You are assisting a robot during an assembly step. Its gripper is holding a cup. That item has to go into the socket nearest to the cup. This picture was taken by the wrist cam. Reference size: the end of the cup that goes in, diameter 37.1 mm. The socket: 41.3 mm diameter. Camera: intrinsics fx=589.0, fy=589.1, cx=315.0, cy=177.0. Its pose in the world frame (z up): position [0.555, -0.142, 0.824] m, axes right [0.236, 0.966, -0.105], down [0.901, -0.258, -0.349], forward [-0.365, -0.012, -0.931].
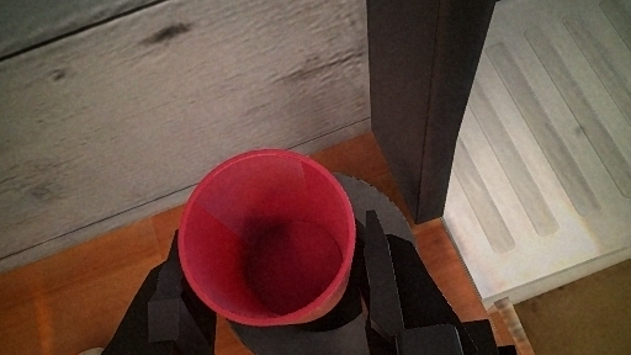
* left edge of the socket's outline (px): [253, 268]
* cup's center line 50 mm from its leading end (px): [268, 237]
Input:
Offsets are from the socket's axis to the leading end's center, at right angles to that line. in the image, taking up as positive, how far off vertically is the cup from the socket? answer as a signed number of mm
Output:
-1.5 mm
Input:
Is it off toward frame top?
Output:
No
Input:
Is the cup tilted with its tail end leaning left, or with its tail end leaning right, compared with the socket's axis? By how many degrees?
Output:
0°
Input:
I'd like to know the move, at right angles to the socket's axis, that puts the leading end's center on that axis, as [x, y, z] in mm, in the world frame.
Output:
[-0.1, 6.0, 0.0]
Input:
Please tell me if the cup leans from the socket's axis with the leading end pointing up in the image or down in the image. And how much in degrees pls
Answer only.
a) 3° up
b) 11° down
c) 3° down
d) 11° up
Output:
a
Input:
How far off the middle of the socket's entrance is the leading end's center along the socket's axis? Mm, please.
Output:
Unclear when looking along the axis: probably 0 to 9 mm. A side view would help.
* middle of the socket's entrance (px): [316, 266]
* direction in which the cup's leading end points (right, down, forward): [0.10, 0.30, 0.95]
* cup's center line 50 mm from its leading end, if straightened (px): [268, 225]
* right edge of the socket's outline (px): [380, 265]
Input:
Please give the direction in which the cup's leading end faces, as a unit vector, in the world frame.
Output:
[-0.05, 0.01, -1.00]
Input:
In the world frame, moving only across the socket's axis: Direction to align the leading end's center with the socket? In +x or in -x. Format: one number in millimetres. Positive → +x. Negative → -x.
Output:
-0.1
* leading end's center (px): [296, 268]
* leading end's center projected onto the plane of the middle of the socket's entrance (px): [298, 271]
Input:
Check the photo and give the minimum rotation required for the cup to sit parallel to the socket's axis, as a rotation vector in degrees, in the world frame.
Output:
[-1, -3, 0]
